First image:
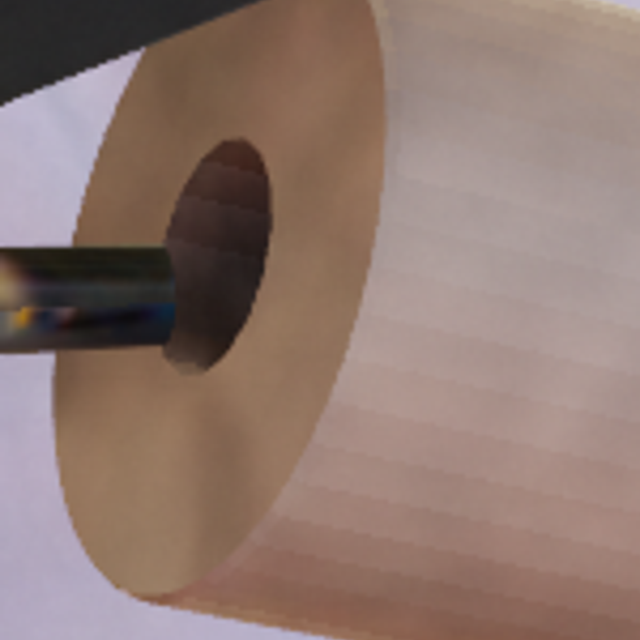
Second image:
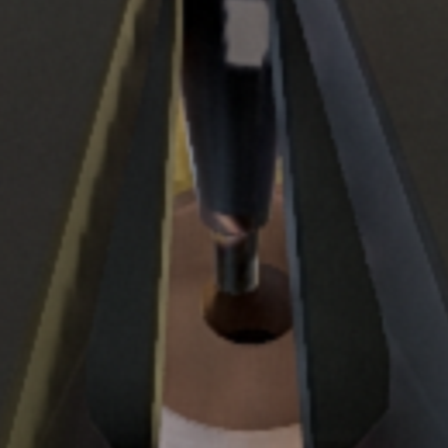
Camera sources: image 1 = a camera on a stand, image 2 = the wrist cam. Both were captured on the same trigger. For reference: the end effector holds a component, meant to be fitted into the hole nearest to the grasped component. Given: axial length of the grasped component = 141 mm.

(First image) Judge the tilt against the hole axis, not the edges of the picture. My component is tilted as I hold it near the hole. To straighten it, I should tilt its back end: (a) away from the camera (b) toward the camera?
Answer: b
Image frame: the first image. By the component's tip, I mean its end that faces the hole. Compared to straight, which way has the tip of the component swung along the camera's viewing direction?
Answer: Toward the camera
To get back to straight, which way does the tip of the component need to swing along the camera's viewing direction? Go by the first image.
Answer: Away from the camera
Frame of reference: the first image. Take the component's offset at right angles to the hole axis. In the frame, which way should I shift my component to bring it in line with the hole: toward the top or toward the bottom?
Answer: top
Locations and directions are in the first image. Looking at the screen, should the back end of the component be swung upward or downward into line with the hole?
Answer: upward
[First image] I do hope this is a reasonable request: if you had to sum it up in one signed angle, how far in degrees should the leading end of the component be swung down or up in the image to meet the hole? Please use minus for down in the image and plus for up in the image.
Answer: -13°
